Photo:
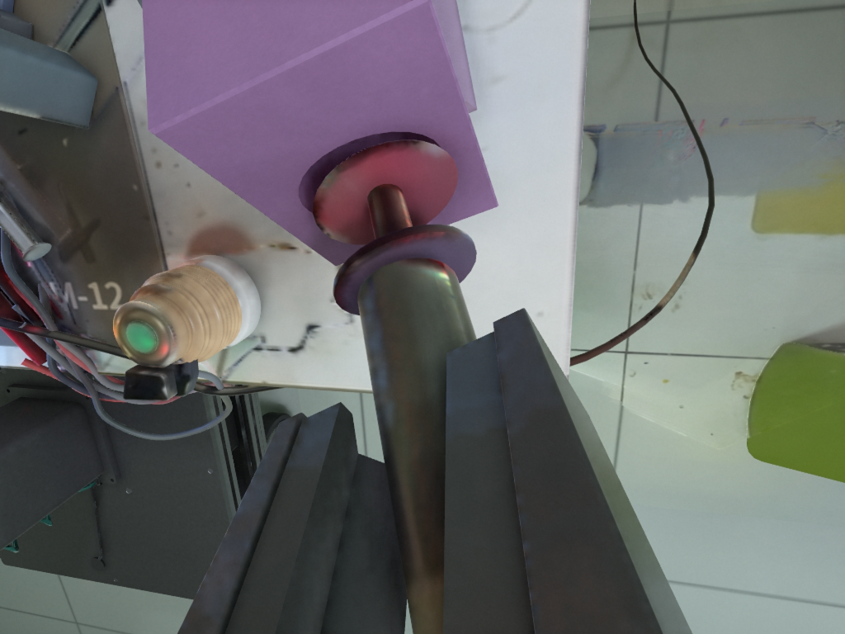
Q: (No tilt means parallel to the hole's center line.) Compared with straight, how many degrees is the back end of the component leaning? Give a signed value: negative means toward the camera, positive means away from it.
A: -14°
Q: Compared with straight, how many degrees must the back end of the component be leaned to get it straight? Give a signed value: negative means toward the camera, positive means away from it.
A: +14°
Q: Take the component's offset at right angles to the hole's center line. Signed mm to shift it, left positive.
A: 2.2 mm
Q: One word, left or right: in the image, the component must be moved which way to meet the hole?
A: left
